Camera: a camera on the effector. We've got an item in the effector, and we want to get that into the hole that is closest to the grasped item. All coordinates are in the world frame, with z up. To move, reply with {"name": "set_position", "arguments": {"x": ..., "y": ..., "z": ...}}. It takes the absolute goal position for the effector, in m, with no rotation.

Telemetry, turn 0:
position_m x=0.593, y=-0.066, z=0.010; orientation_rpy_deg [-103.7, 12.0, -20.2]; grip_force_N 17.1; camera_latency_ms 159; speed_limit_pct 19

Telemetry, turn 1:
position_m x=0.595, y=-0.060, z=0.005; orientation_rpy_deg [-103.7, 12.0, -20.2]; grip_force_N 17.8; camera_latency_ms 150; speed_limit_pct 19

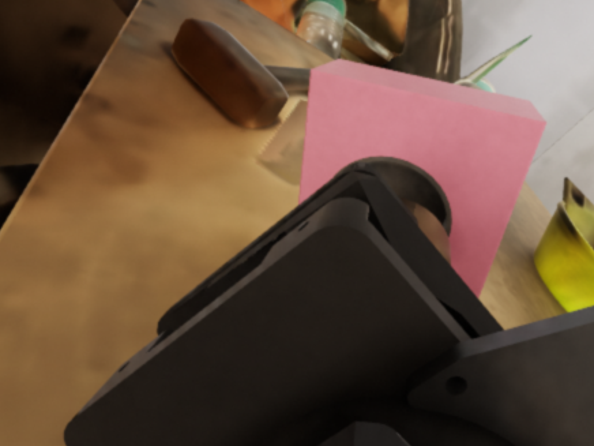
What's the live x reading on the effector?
0.595
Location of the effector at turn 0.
x=0.593, y=-0.066, z=0.010
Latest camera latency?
150 ms
